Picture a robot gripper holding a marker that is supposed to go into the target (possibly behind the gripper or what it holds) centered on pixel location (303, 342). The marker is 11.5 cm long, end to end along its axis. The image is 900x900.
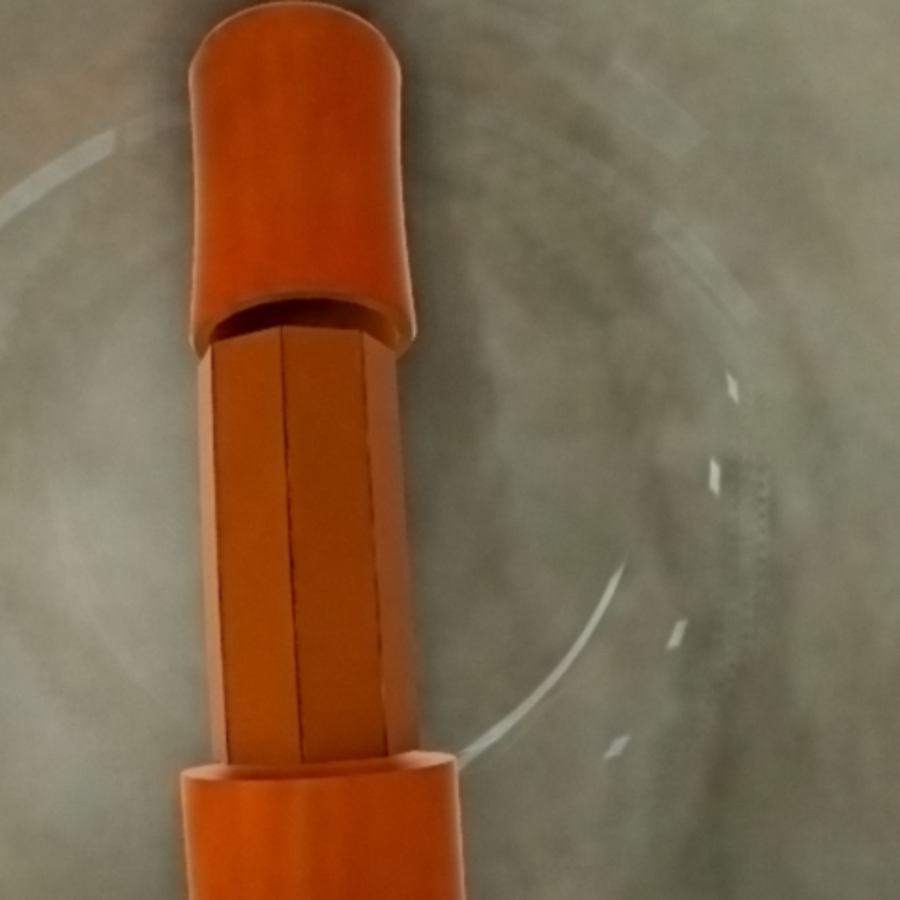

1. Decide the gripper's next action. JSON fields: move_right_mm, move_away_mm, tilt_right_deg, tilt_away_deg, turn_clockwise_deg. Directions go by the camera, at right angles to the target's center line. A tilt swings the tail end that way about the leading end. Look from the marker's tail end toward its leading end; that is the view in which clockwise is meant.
{"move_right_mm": 0.6, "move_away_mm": 8.6, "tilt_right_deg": 0, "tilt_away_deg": -6, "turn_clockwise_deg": 0}
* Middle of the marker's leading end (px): [295, 359]
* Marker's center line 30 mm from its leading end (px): [319, 810]
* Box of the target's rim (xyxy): [208, 298, 398, 380]
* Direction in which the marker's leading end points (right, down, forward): [-0.06, -0.99, 0.11]
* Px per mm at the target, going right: 12.8
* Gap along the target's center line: 5.3 mm
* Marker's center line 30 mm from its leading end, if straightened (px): [316, 814]
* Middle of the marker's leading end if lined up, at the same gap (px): [305, 406]
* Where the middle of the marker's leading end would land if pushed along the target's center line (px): [293, 290]
